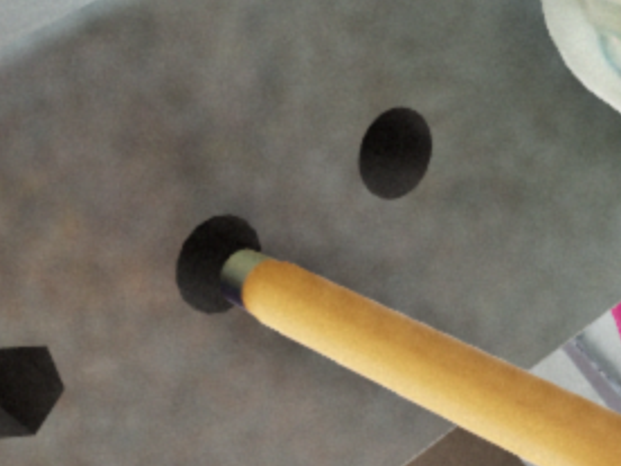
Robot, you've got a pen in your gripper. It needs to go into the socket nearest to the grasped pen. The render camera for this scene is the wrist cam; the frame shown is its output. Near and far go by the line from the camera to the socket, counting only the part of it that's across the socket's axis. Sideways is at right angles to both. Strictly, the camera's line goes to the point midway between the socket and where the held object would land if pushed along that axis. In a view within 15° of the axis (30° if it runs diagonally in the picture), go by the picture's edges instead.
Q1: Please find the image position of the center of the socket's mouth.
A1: (219, 264)
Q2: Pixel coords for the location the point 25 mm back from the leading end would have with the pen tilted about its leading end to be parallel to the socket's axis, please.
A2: (369, 338)
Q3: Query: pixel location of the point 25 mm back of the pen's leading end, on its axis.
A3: (378, 342)
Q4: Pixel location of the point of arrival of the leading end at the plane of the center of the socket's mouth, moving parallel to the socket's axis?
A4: (233, 271)
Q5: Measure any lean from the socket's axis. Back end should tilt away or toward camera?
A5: toward
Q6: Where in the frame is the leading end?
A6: (236, 273)
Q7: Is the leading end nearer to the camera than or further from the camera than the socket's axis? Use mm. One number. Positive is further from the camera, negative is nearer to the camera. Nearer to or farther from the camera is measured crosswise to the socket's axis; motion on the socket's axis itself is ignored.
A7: +2
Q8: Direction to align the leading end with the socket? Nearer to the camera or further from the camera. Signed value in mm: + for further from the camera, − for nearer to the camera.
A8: -2
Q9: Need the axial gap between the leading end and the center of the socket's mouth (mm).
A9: 1
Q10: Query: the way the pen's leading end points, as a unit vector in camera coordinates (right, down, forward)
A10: [-0.59, -0.21, 0.78]
